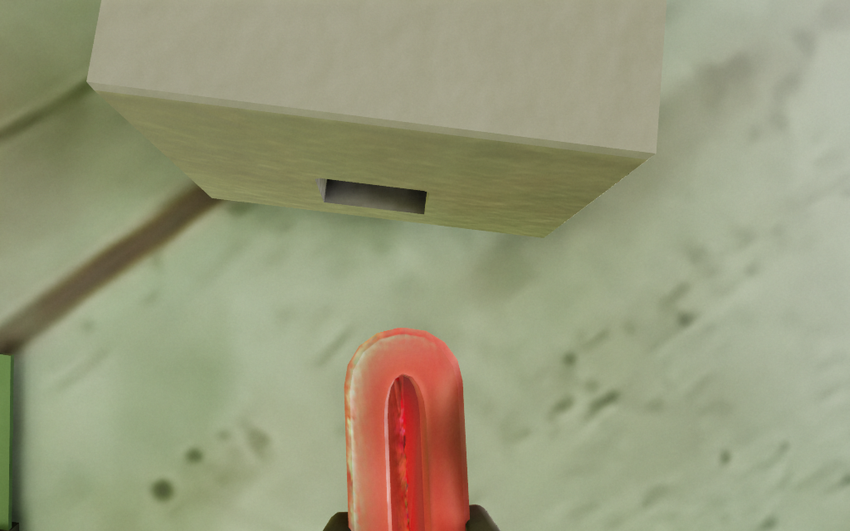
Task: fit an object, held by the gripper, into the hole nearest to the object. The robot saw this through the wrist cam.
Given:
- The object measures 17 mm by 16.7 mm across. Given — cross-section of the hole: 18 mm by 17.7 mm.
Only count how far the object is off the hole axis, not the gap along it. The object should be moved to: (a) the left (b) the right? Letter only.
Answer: a
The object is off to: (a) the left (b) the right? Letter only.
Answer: b
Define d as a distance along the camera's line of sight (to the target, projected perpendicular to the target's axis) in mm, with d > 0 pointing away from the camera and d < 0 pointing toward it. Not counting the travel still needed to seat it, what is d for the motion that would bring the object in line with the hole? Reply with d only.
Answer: 6.1
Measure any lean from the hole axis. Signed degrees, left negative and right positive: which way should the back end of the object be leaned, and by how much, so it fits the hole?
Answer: -9°
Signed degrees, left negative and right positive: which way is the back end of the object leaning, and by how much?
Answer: +9°
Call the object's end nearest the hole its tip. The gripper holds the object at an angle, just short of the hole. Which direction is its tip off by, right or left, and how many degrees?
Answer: Left, 9 degrees
